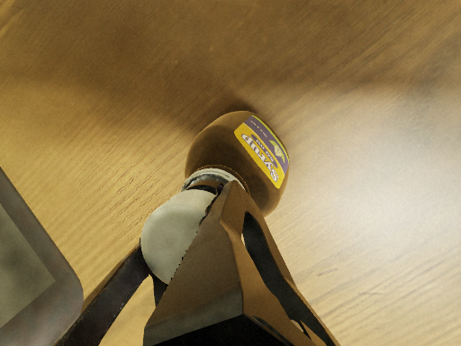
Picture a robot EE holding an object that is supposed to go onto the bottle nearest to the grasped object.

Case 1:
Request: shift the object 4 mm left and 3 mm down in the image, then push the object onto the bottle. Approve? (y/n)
No. Swing the object's back end 3° right and 4° down in the image, pivoting on its leading end. Then make that move, and push it straight on.
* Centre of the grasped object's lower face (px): (198, 231)
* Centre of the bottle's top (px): (204, 215)
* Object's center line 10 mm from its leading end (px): (187, 242)
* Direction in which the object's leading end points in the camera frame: [0.29, -0.23, 0.93]
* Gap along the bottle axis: 20 mm
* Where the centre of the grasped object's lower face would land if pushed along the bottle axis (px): (214, 209)
